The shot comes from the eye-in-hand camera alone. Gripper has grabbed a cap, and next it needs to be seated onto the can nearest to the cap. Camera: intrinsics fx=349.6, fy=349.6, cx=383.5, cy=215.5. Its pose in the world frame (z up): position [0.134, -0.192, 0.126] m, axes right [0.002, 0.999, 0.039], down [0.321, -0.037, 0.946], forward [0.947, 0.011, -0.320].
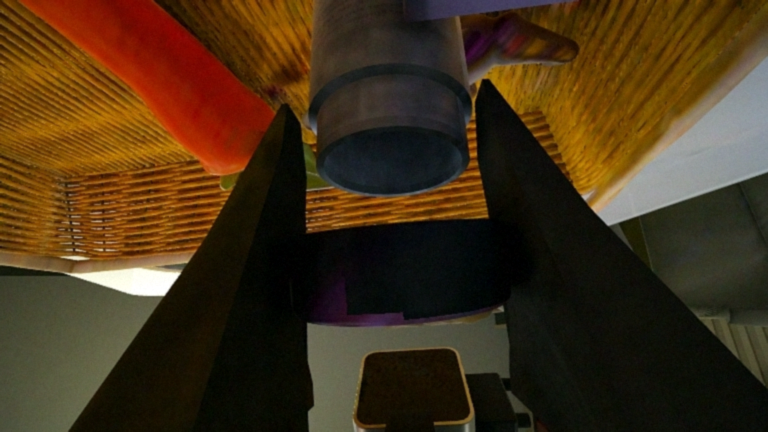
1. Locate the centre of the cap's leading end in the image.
(394, 231)
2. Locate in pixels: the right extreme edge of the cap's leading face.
(498, 222)
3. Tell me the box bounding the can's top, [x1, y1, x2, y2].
[315, 125, 470, 197]
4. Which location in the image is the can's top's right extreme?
(469, 164)
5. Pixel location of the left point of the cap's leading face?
(291, 239)
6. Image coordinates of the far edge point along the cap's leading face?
(394, 235)
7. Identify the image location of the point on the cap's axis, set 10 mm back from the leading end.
(398, 273)
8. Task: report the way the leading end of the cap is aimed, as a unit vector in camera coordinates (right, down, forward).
[-0.08, -0.99, 0.10]
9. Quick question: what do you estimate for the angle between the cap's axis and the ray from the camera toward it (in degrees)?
86.7°
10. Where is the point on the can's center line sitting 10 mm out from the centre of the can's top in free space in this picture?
(394, 204)
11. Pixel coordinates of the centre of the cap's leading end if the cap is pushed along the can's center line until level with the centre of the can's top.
(391, 162)
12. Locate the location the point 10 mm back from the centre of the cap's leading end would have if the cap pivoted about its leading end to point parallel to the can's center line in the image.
(396, 273)
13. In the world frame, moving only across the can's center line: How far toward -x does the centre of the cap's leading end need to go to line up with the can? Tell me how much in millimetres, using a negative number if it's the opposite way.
-3.6
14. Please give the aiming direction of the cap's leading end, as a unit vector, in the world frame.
[-0.22, -0.04, -0.97]
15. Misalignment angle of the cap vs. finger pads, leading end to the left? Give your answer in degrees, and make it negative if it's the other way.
0.2
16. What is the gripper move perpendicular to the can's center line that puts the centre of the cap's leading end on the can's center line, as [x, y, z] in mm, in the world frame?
[3.6, 0.5, 0.0]
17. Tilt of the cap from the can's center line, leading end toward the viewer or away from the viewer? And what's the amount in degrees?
Toward, 12.8°
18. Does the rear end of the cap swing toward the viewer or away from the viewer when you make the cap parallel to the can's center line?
Toward
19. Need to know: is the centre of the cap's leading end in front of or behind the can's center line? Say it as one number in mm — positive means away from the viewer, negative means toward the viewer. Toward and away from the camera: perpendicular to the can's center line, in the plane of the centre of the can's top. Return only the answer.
-3.6
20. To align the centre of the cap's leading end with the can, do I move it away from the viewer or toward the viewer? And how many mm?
Away, 3.6 mm
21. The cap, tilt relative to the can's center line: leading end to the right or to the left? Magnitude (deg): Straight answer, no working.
Left, 1.9°
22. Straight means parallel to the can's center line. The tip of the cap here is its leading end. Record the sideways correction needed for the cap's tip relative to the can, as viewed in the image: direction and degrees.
Right, 1.9°
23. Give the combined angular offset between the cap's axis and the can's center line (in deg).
13.0°
